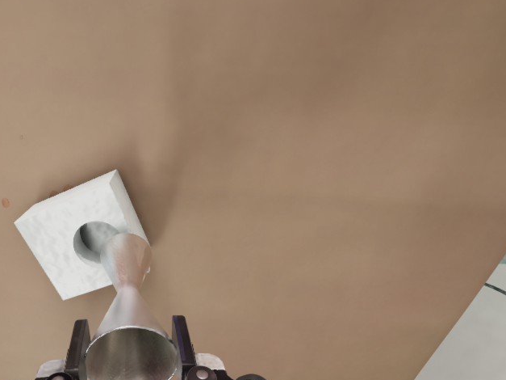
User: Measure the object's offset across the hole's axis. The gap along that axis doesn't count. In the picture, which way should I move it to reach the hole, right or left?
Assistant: left
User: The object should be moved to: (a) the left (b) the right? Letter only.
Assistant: a
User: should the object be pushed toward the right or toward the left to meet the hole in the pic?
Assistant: toward the left
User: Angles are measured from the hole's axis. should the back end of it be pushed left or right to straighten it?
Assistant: left
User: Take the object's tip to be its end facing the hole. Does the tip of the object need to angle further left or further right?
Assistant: Further right
